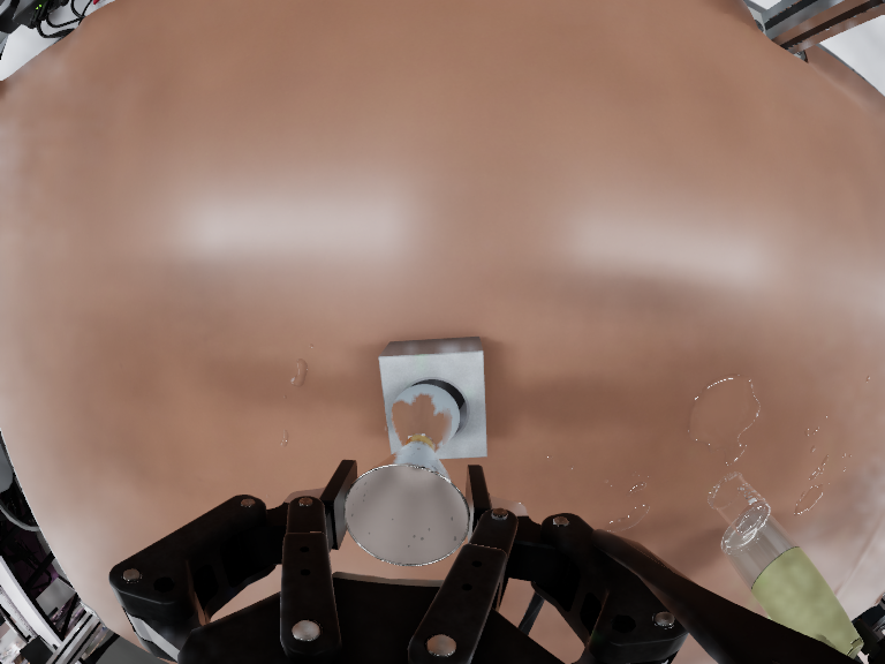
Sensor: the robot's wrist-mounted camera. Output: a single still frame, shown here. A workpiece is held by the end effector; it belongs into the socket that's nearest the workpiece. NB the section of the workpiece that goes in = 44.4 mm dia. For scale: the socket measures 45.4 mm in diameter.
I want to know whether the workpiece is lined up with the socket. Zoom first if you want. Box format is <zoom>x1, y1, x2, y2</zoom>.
<zoom>280, 310, 590, 620</zoom>
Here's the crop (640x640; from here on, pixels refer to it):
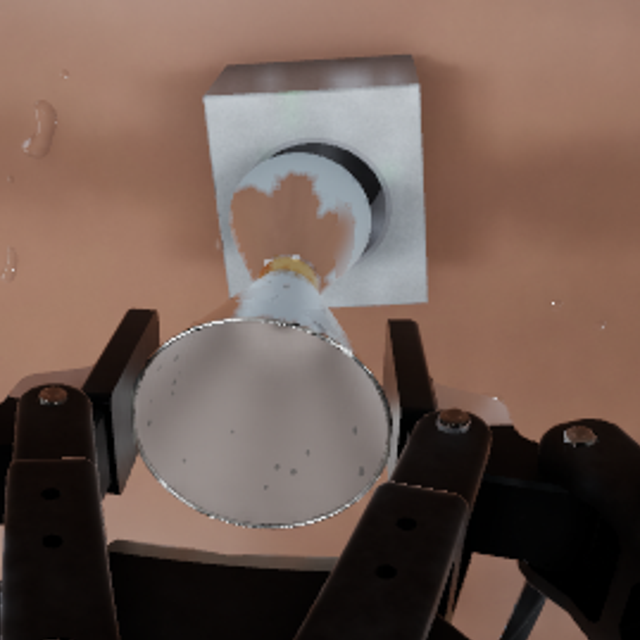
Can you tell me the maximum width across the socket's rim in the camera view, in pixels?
140 px
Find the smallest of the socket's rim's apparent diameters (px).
126 px
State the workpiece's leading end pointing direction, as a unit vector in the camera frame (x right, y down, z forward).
[0.02, -0.12, 0.99]
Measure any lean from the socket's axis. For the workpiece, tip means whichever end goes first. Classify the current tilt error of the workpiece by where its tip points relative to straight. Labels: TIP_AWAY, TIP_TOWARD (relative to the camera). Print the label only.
TIP_AWAY
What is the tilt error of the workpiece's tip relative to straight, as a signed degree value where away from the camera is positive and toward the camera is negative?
+5.5°
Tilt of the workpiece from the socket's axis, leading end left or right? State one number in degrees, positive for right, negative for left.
-0.3
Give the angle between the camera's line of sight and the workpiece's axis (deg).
19.9°
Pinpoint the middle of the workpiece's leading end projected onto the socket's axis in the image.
[313, 221]
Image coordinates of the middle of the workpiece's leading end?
[299, 220]
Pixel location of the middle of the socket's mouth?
[315, 208]
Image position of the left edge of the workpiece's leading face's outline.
[230, 207]
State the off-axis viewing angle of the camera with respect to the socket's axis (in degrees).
24.3°
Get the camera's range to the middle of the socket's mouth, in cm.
25.8 cm
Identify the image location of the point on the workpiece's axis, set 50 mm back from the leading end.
[287, 286]
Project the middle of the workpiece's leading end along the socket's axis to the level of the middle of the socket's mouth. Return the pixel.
[302, 208]
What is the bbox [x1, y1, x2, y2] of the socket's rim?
[246, 142, 385, 269]
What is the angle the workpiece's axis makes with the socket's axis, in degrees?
5.5°
